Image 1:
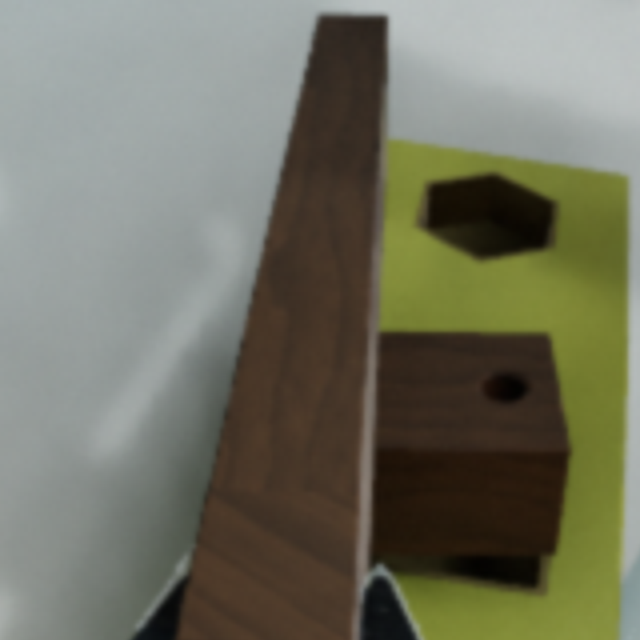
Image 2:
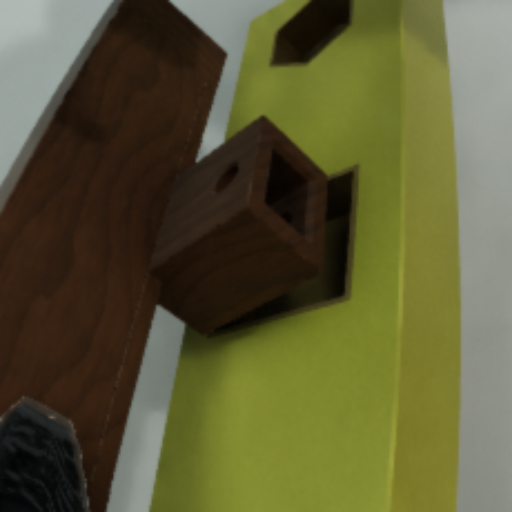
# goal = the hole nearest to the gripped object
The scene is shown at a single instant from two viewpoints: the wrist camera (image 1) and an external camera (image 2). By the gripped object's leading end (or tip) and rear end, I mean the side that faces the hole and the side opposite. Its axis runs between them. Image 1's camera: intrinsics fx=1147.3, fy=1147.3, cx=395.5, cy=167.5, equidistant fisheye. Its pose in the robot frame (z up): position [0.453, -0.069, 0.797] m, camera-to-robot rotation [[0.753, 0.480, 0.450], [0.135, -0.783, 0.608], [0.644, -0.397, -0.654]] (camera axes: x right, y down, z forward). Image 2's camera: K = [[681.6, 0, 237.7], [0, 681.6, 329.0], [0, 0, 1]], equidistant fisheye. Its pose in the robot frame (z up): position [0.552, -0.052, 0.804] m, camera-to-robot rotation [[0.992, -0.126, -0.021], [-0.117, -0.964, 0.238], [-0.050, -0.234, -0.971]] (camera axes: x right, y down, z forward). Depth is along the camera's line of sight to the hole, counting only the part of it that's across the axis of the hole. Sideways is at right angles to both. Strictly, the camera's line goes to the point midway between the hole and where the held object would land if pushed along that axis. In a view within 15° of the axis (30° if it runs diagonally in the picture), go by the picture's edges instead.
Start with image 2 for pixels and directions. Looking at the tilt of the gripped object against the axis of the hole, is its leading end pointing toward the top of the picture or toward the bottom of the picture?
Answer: down

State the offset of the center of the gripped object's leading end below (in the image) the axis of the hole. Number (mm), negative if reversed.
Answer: 2.6

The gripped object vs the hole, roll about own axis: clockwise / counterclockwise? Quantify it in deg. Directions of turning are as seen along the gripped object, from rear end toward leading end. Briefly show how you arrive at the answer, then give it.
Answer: Across its leading end, its midline runs from (212, 286) to (326, 221)
Matched to the hole, that would run from (215, 277) to (325, 230)
So it's rolled about 9° counterclockwise
=> counterclockwise, 9 deg

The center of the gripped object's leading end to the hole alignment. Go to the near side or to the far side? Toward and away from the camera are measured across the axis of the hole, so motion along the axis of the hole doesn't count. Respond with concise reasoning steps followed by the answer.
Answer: Image 2: leading end at (266, 255), hole at (282, 252)
Image 1: leading end at (441, 491), hole at (435, 492)
Let g be the gap along the axis, d the offset away from image 2's camera, and s the offset downward in image 2
s ≈ 2.6 mm
In image 2 it looks 2.1 mm out along the axis: 0.79 g + 0.61 d - 0.01 s = 2.1
In image 1 it looks 0.9 mm across the axis (right is positive): -0.71 d - 0.7 s = 0.9
Solving: g = 5.6 mm, d = -3.8 mm
=> far side

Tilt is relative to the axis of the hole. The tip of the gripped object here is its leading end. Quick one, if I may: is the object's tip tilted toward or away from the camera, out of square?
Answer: Toward

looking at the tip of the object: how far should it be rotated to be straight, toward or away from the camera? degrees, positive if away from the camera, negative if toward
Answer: +8°

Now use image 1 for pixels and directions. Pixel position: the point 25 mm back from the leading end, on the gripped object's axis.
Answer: (448, 356)

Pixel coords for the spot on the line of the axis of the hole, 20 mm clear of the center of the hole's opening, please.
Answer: (448, 403)

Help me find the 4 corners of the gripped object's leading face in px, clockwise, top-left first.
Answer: (340, 432), (539, 435), (556, 556), (330, 554)

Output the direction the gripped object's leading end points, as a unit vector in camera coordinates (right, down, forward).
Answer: [-0.01, 0.90, 0.43]

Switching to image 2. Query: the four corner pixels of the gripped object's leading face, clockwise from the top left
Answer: (221, 241), (328, 175), (323, 273), (202, 336)

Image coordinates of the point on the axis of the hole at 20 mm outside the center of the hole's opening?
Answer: (218, 203)

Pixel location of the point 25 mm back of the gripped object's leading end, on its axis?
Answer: (176, 182)

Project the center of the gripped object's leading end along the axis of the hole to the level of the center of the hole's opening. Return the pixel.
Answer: (283, 268)

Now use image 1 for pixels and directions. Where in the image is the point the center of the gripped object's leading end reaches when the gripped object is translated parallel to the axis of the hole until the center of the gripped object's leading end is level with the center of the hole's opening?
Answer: (438, 515)

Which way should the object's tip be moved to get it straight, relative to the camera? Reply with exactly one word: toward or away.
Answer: away

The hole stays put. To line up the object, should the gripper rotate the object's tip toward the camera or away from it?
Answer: Rotate the tip 8° away from the camera.
